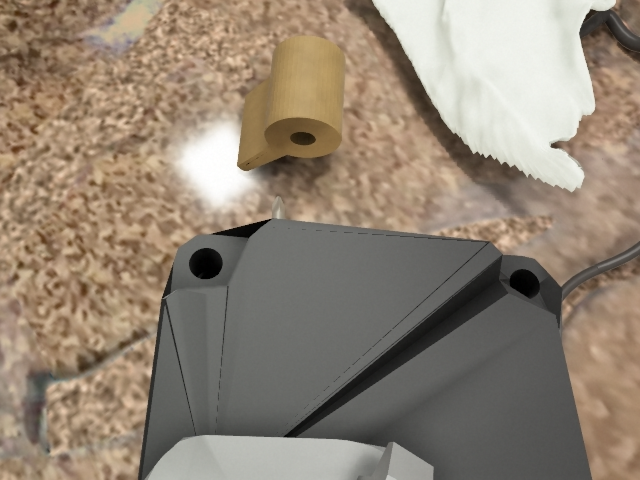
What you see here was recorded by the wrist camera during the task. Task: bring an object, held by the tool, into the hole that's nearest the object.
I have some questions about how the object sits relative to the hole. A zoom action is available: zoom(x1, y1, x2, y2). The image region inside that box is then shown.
zoom(230, 120, 350, 240)
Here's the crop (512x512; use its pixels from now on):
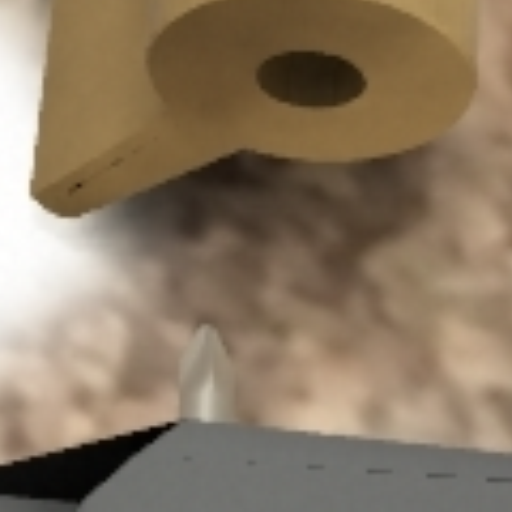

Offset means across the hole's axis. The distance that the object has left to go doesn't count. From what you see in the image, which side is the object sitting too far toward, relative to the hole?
The left

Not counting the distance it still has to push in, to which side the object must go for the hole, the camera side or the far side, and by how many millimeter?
To the camera side, 5.9 mm.

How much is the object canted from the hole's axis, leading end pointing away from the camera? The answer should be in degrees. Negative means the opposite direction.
17.1

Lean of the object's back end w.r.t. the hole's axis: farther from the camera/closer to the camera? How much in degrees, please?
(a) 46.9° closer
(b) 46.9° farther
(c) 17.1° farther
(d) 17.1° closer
d

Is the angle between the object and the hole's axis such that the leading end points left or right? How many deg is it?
left, 3.2°
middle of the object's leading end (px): [208, 327]
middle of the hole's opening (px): [310, 80]
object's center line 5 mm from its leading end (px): [207, 368]
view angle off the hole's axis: 59.1°
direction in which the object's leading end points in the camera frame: [-0.03, -0.79, 0.61]
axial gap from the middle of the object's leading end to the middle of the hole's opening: 23.7 mm
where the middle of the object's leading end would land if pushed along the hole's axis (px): [228, 104]
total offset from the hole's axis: 9.6 mm
